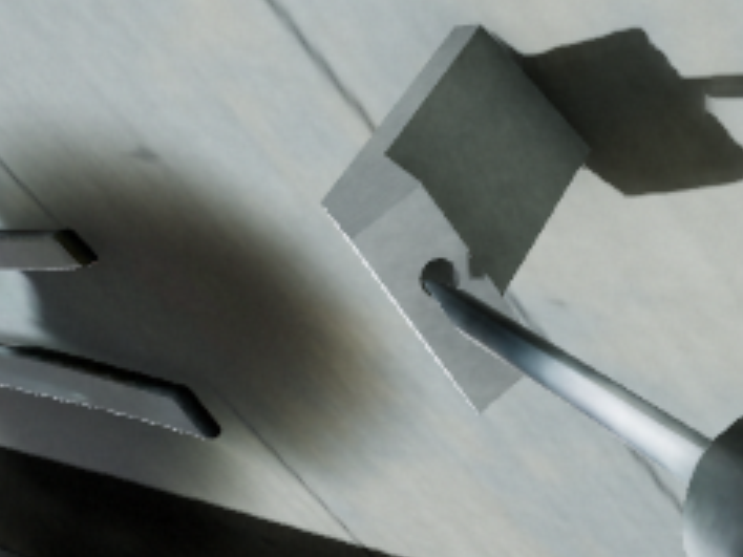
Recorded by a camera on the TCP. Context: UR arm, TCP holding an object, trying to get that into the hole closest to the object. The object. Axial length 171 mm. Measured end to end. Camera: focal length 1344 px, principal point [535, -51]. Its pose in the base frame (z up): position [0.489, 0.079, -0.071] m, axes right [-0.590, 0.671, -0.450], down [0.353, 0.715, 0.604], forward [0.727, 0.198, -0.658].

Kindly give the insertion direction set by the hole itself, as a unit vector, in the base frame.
[0.87, 0.00, -0.50]
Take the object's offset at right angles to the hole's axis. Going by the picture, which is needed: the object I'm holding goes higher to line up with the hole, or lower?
higher
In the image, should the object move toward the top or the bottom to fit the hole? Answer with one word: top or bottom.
top
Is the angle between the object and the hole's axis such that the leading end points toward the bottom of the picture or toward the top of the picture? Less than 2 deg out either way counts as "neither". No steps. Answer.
up
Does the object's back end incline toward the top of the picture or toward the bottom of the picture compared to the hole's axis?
down
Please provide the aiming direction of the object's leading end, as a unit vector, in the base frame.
[0.90, -0.22, -0.38]
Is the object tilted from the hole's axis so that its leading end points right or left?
left
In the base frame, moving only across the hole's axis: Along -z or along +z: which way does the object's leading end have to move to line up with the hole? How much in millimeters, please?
2 mm -z
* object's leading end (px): [434, 292]
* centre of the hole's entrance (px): [440, 278]
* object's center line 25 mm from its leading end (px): [509, 340]
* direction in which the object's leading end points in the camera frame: [-0.51, -0.07, 0.86]
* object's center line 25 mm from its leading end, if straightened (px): [471, 333]
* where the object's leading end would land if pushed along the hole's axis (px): [429, 287]
